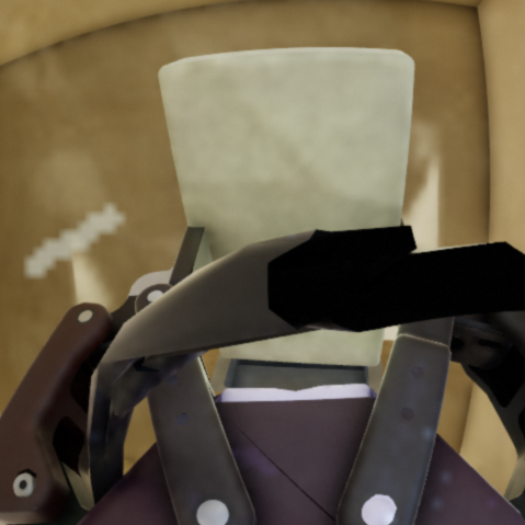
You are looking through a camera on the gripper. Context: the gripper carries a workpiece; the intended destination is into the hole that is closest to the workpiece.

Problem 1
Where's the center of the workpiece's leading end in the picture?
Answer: (300, 344)
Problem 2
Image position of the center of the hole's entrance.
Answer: (297, 371)
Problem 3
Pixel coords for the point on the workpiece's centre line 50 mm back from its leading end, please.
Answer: (295, 246)
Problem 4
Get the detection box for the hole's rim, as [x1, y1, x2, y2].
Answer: [222, 350, 369, 395]
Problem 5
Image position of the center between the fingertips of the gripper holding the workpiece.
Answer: (294, 224)
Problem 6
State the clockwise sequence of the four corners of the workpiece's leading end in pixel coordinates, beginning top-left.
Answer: (232, 322), (376, 329), (378, 368), (220, 359)
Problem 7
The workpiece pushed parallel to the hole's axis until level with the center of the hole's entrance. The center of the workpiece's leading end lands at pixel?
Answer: (302, 377)
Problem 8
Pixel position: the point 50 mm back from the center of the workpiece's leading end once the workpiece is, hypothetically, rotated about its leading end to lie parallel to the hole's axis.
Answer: (295, 242)
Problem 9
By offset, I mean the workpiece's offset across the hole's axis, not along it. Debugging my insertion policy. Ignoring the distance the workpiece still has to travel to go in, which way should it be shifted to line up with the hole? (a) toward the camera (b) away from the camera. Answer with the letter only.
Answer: b
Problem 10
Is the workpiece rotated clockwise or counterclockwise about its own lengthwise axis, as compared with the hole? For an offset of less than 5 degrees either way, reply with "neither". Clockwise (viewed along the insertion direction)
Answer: neither
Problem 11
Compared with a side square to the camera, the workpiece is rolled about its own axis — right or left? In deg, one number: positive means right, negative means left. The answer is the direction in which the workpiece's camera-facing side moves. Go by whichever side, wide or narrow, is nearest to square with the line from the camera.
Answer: -8
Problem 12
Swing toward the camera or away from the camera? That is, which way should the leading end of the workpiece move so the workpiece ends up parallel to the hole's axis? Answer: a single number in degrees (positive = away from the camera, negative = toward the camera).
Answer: -2
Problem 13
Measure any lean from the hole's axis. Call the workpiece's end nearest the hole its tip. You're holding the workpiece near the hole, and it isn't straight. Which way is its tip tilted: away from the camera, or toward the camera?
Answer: away
